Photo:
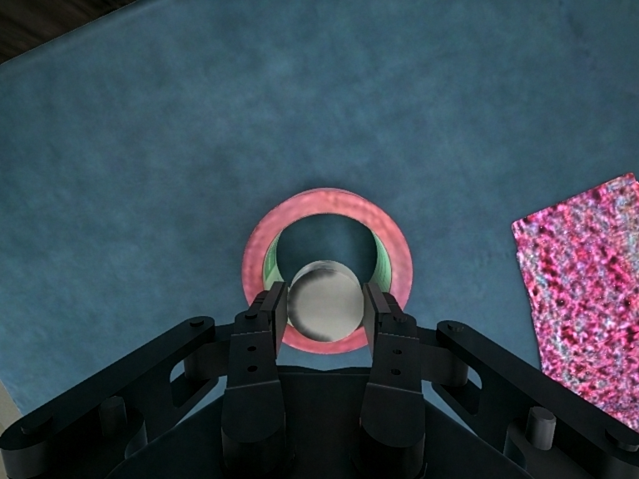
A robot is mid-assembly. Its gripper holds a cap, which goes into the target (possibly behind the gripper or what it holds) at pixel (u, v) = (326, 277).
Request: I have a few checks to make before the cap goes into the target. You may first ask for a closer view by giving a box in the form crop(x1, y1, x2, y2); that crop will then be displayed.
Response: crop(250, 210, 480, 440)
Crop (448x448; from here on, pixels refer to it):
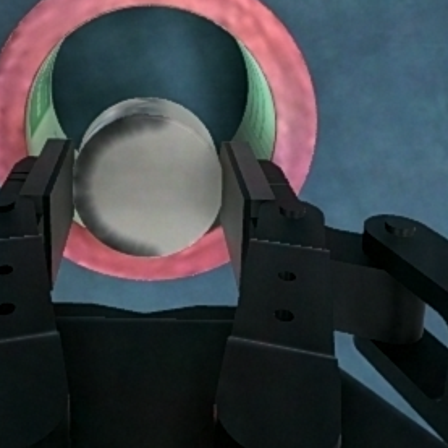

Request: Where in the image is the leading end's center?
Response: (147, 163)

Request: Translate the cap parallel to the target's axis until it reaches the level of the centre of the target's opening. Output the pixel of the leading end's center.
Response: (147, 157)

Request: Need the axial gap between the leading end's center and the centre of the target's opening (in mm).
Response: 5

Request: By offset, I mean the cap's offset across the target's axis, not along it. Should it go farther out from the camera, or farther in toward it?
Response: Farther in toward the camera, 8 mm.

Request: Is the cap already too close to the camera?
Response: No

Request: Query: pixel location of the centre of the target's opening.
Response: (149, 130)

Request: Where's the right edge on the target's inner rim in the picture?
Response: (277, 131)

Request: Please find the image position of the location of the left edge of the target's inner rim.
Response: (23, 130)

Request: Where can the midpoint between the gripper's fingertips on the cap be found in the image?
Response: (147, 182)

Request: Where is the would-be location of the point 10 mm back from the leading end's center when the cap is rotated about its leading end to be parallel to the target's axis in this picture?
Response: (147, 177)

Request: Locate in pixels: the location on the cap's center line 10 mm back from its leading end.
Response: (147, 176)

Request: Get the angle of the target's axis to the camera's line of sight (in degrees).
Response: 19

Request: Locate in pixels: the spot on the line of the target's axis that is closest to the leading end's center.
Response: (149, 136)
